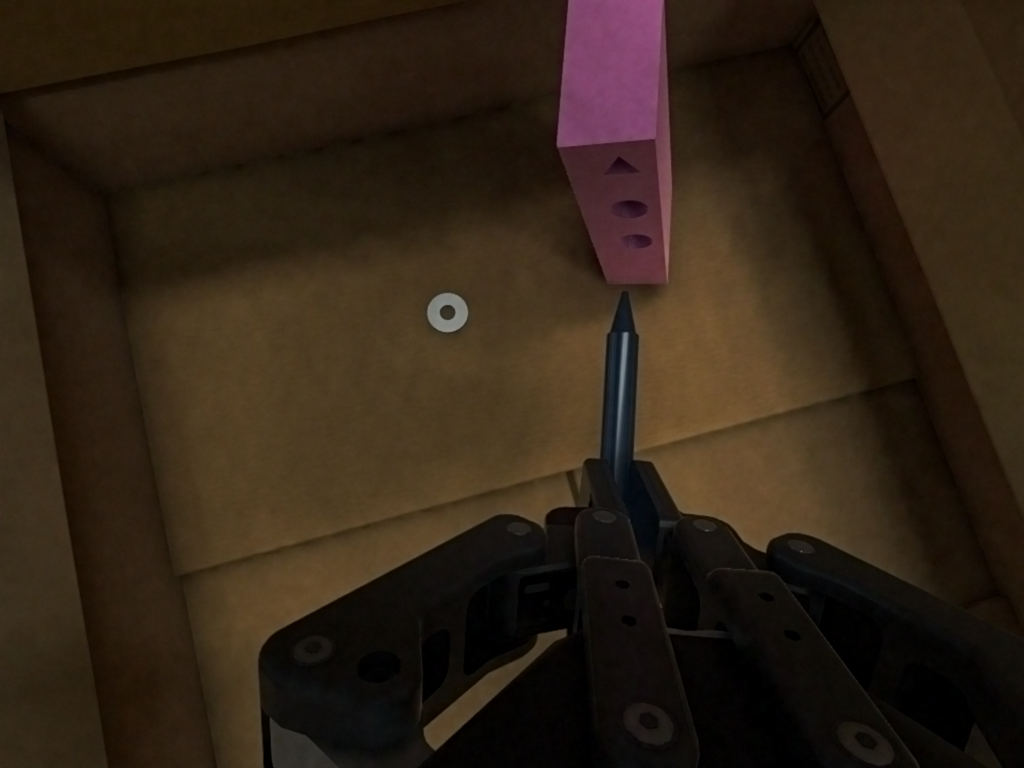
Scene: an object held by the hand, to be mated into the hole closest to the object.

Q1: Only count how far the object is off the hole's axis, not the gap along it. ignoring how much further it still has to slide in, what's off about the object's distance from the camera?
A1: it's too close
